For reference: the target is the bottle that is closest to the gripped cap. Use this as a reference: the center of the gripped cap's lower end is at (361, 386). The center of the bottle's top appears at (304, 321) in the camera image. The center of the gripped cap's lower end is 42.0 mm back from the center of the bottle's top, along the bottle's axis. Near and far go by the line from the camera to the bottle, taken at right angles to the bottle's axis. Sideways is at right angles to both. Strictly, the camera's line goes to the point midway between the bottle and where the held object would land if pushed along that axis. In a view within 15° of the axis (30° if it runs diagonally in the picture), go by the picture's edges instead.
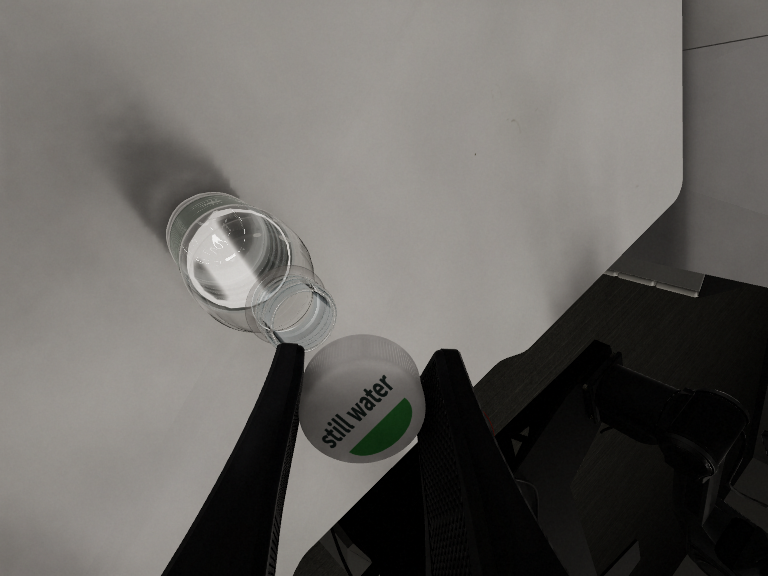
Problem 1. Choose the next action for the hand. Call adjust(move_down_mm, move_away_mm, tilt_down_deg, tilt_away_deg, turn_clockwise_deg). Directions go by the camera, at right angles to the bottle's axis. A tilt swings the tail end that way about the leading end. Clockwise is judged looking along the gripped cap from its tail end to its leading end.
adjust(-1.8, -1.9, -23, 16, 0)

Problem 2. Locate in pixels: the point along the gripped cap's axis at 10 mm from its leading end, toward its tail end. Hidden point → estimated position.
(362, 410)

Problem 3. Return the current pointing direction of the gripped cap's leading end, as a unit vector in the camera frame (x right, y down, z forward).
[-0.08, -0.35, 0.93]

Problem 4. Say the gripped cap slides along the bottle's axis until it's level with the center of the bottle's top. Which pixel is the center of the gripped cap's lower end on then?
(304, 328)
